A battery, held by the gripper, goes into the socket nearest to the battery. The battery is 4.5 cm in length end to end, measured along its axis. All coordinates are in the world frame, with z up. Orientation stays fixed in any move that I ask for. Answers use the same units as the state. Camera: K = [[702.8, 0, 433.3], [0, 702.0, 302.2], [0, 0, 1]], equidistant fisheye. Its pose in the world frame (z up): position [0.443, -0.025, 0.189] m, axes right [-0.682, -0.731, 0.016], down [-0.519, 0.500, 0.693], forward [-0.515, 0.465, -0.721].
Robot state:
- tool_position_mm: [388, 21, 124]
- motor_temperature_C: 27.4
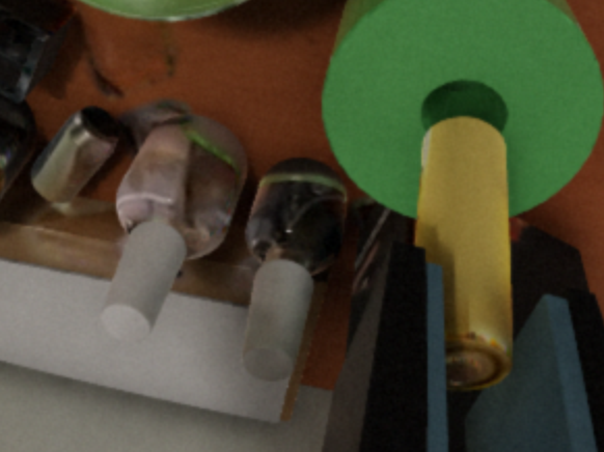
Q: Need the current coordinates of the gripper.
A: [388, 21, 124]
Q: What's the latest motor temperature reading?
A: 27.4 C
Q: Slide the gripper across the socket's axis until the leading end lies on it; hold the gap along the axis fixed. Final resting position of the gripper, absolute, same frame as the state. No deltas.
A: [385, 23, 124]
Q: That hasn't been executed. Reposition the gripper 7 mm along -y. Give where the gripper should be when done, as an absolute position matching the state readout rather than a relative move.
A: [388, 14, 124]
